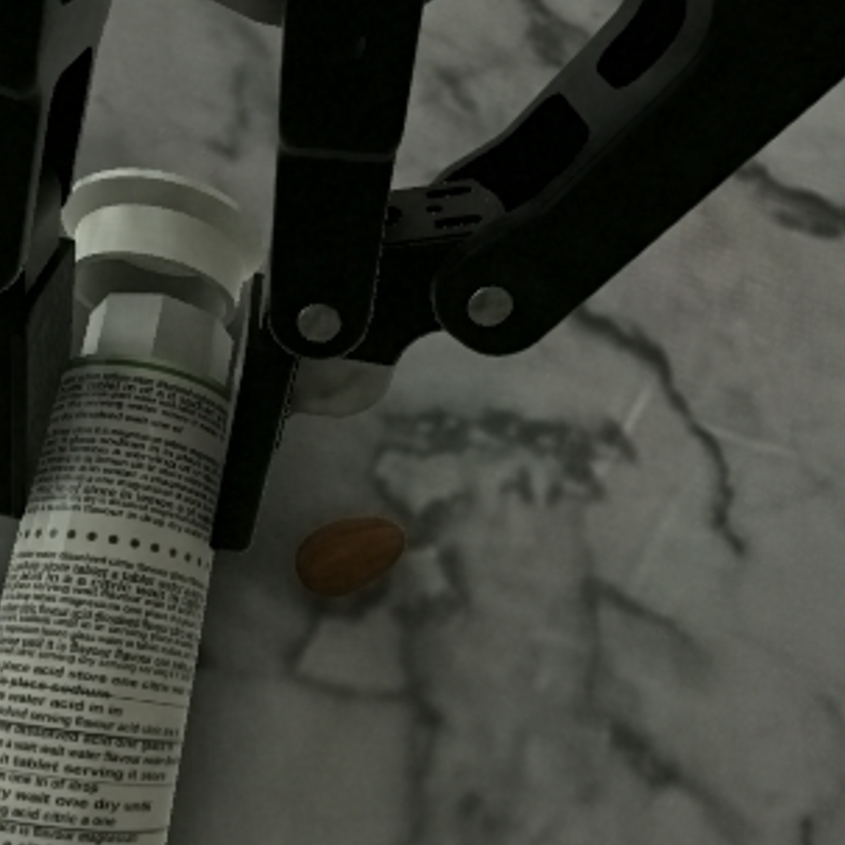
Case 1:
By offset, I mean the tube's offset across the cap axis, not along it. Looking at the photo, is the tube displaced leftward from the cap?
No
